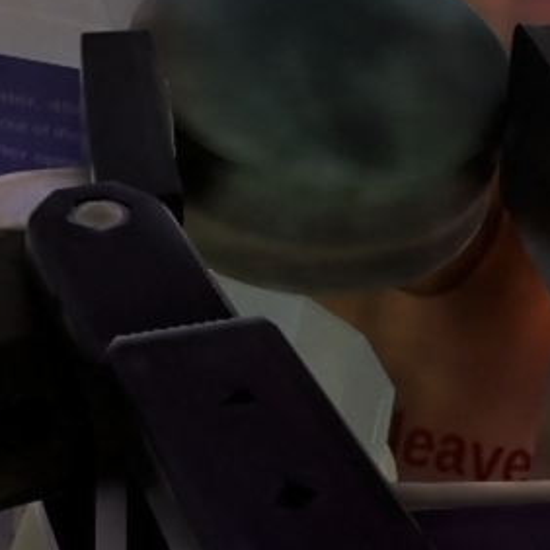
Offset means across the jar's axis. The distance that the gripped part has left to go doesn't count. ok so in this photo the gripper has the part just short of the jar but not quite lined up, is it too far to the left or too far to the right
too far to the right

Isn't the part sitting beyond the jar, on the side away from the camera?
Yes

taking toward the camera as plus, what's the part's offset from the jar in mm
-3.4 mm

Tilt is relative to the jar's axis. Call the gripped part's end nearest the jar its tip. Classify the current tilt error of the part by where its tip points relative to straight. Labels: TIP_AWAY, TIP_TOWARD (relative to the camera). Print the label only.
TIP_AWAY
